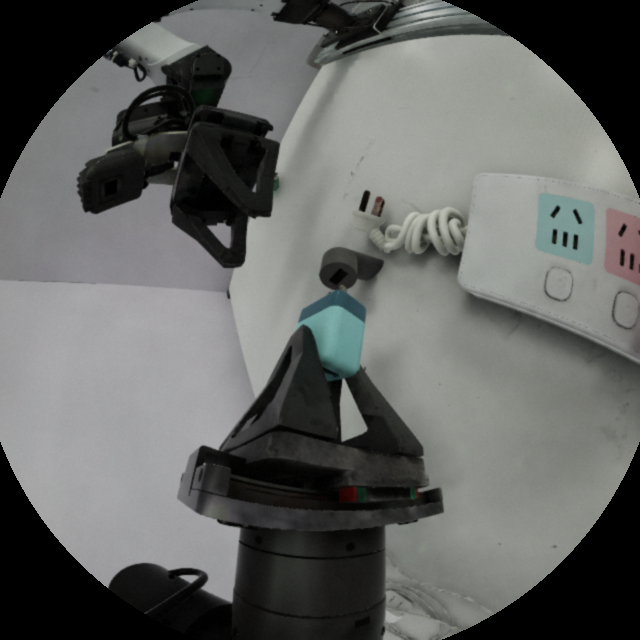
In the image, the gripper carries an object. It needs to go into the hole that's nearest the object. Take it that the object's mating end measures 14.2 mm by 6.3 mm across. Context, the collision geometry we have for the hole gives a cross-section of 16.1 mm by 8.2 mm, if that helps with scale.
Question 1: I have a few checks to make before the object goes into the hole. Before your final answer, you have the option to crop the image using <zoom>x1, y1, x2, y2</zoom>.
<zoom>270, 220, 420, 370</zoom>
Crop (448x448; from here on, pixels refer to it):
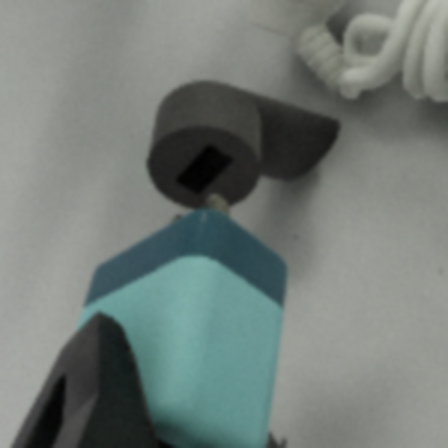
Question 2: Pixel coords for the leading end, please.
[200, 209]
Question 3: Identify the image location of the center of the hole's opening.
[203, 170]
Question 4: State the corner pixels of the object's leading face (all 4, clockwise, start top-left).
[171, 214], [213, 190], [230, 203], [188, 226]
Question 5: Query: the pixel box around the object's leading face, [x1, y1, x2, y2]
[171, 190, 230, 226]
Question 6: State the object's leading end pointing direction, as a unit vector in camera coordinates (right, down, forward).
[0.20, -0.83, 0.52]
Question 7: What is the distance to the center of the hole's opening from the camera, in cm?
18.7 cm
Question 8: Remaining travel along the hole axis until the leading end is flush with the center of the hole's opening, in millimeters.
25.0 mm
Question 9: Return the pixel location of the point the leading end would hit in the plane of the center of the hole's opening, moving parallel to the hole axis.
[206, 141]
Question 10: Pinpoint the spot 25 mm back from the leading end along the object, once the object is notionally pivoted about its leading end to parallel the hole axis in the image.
[192, 293]
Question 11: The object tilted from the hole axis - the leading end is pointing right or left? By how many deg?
5° right
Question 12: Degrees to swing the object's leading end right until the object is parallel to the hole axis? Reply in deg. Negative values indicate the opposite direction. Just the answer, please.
-5
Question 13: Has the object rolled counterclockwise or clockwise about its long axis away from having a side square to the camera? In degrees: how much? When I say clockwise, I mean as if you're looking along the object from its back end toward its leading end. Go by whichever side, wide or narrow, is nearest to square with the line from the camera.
35° clockwise
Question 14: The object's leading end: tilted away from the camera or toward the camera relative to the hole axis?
toward
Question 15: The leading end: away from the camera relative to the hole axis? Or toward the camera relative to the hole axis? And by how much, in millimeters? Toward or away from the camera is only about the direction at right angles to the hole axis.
9.8 mm toward
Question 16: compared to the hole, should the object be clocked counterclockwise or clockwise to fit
counterclockwise
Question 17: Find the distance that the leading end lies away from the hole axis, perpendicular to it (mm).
9.8
